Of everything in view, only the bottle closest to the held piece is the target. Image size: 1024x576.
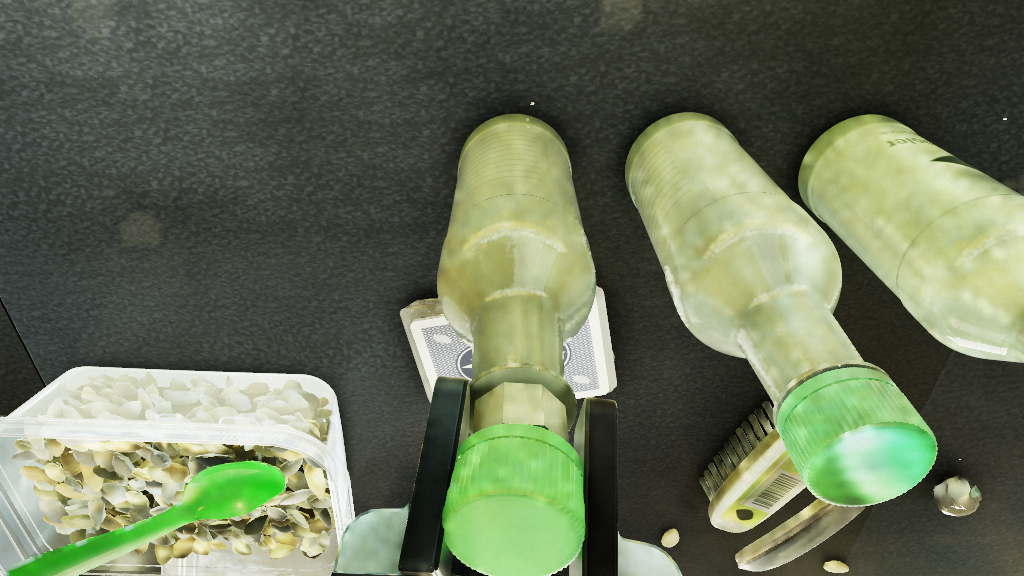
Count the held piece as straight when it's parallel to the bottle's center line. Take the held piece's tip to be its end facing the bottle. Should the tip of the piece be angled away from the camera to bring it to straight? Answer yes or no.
no
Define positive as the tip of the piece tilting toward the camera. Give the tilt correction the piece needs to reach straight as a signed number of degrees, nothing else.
1.9
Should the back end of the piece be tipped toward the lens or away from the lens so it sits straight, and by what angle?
Away from the lens, 1.9°
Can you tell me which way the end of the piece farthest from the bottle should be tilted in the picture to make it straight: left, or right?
Right
